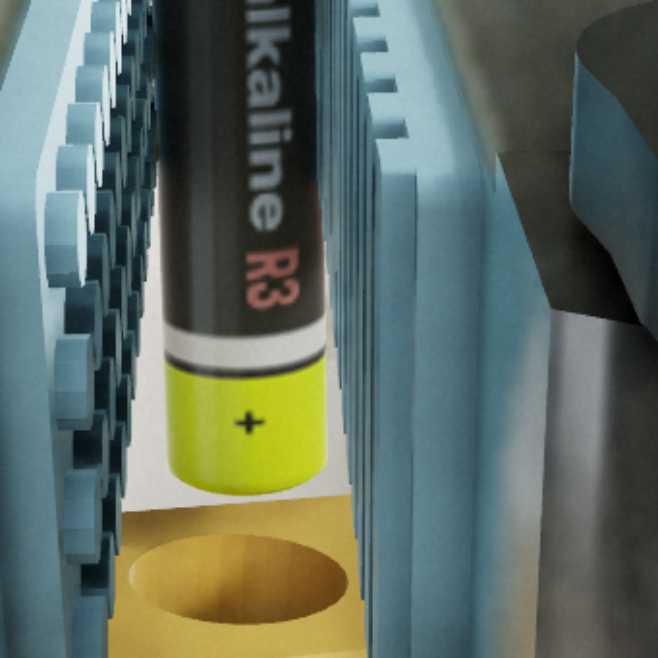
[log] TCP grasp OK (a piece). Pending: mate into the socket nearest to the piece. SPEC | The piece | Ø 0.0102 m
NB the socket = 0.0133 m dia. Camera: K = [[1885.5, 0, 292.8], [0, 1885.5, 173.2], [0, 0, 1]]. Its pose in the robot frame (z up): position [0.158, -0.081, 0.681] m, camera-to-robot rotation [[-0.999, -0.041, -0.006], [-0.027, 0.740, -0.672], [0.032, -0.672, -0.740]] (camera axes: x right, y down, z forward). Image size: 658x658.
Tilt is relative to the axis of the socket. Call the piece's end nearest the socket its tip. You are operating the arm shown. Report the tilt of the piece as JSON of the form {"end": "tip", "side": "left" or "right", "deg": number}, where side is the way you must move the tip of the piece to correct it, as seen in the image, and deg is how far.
{"end": "tip", "side": "left", "deg": 3}

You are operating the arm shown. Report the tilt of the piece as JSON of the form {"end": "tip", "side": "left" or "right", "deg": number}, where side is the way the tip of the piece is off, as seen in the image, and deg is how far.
{"end": "tip", "side": "right", "deg": 3}

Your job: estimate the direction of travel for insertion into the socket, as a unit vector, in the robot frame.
[0.00, 0.59, -0.81]

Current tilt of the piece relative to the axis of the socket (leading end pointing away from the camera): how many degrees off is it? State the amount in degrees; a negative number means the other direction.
2

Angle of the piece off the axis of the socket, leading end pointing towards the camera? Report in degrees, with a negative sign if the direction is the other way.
-2

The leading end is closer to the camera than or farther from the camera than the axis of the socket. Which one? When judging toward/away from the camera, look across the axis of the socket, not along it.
Farther

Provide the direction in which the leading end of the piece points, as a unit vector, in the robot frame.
[-0.06, 0.55, -0.83]

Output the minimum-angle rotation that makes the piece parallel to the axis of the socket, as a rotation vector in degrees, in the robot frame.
[3, -3, -2]

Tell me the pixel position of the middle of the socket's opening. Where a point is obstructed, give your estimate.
[238, 576]

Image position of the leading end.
[247, 483]

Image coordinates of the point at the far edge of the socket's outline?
[240, 534]

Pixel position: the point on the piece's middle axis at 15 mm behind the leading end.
[242, 259]

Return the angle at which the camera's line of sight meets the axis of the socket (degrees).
66

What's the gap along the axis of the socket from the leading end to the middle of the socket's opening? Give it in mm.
3 mm

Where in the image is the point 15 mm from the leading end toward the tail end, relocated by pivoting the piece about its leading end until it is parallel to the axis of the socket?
[256, 256]

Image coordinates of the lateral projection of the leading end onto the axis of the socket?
[240, 528]

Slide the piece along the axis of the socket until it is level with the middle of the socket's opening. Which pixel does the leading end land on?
[245, 528]

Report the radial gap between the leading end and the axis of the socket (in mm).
8
